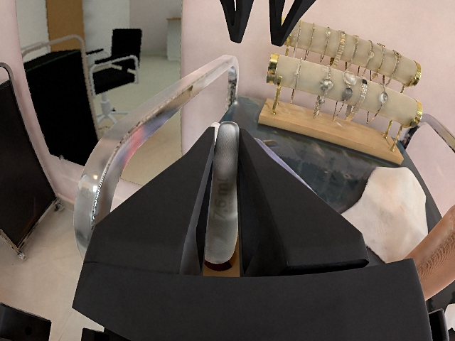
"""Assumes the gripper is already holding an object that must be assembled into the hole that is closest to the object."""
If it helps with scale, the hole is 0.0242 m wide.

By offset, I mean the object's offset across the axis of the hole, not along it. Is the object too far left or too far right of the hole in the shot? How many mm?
Left, 1.9 mm
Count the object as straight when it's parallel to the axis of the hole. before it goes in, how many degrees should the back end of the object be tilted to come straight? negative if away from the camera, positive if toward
+8°
